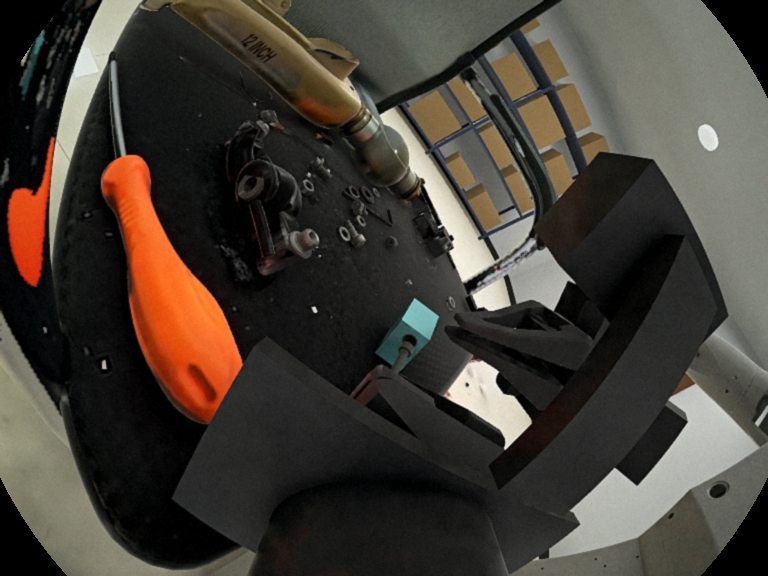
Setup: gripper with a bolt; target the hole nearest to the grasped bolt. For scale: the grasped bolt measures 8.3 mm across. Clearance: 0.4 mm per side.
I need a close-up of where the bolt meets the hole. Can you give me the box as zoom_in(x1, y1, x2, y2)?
zoom_in(370, 290, 470, 390)
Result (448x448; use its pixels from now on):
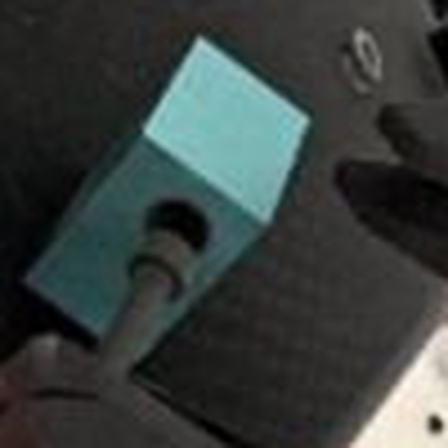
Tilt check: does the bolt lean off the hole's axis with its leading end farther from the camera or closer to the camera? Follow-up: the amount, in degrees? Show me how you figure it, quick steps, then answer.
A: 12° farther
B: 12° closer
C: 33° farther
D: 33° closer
If it were straight, the bolt would be seen about 37° from end-on
It's seen about 49° from end-on
Its rear end leans 49 - 37 = 12° farther from the camera, so its leading end points closer to the camera
Answer: B
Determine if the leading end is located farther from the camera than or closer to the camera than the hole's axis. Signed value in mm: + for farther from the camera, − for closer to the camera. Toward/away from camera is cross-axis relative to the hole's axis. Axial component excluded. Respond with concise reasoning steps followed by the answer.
Leading end at (169,251), hole at (176,229)
Gap along the axis ≈ 8.1 mm
Pushed straight in, it lands at (184,219)
Its miss has a component of 12.0 px closer to the camera
Scale that way ≈ 5.97 px/mm
Offset = 12.0 / 5.97 = 2.0 mm
Answer: -2.0
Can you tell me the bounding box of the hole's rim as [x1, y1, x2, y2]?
[145, 200, 208, 256]
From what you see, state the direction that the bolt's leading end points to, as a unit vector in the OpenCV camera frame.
[0.41, -0.53, 0.74]
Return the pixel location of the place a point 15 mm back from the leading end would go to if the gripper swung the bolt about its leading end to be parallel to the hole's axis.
(135,318)
